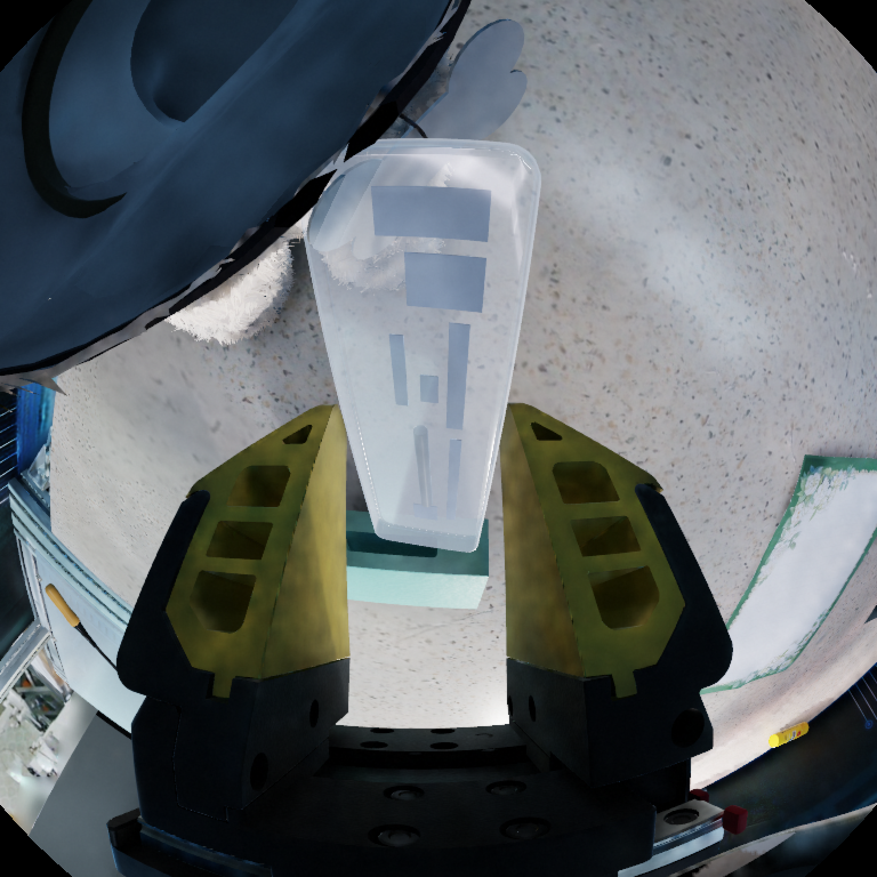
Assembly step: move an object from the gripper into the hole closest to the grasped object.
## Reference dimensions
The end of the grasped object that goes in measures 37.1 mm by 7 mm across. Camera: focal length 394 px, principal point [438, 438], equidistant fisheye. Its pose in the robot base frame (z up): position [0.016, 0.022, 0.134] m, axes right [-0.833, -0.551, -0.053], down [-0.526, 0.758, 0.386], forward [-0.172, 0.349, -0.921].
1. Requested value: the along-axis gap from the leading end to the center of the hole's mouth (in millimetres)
8 mm
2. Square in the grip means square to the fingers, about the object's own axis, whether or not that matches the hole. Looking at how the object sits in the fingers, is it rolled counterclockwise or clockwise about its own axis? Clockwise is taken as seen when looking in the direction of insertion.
clockwise
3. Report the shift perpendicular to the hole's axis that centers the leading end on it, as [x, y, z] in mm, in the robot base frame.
[13.2, 7.8, -0.4]
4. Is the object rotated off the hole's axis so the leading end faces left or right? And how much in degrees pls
right, 0.7°
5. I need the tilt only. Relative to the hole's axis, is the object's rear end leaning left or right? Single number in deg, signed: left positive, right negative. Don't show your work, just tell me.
0.7
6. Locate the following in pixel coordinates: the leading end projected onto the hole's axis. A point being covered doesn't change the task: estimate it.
[385, 534]
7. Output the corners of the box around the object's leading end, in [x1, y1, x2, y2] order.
[381, 525, 473, 553]
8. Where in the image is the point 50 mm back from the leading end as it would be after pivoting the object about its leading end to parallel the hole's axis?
[424, 455]
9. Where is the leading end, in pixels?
[427, 539]
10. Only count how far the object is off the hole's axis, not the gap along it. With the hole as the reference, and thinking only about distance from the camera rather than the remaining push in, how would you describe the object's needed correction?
Further from the camera
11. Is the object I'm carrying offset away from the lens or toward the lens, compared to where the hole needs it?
It's offset toward the lens.
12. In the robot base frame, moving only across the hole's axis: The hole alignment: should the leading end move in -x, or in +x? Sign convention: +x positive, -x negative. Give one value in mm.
13
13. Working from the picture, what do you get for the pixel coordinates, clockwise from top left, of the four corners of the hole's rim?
[341, 530], [438, 537], [437, 557], [337, 549]
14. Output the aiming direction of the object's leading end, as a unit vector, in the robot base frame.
[-0.47, 0.75, -0.46]
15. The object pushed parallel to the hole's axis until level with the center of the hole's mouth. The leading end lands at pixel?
[427, 548]
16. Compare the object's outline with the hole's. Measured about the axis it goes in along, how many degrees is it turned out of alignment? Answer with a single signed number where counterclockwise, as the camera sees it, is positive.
-6.2 degrees
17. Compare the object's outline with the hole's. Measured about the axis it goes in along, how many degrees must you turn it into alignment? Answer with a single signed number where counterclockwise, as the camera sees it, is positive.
+6.2 degrees
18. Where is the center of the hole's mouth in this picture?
[387, 544]
